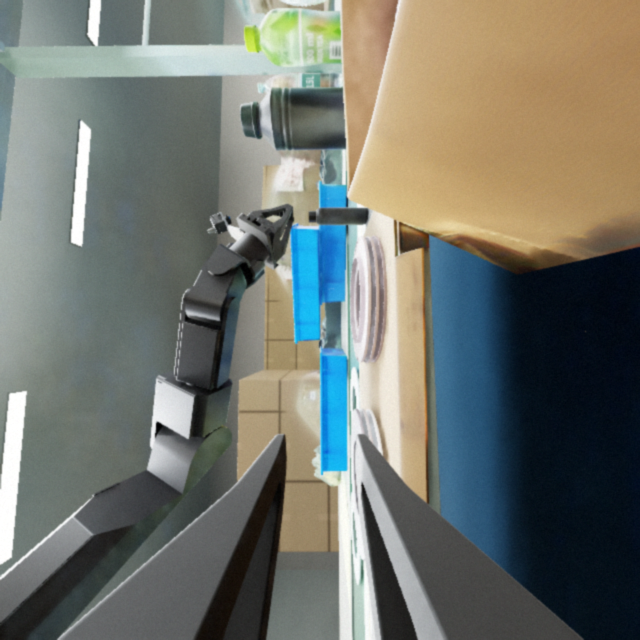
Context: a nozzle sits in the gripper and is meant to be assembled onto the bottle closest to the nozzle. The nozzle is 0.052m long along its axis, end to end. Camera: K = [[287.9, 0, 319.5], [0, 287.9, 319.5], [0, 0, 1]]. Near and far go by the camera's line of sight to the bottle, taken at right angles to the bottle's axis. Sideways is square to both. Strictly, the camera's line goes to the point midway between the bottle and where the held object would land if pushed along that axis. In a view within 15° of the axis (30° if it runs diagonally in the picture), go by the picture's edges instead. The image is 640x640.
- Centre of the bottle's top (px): (308, 216)
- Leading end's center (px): (292, 213)
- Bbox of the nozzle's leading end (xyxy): [292, 206, 293, 220]
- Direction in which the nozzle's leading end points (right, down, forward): [1.00, -0.01, 0.01]
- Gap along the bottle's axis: 30 mm
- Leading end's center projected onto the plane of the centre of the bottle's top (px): (308, 213)
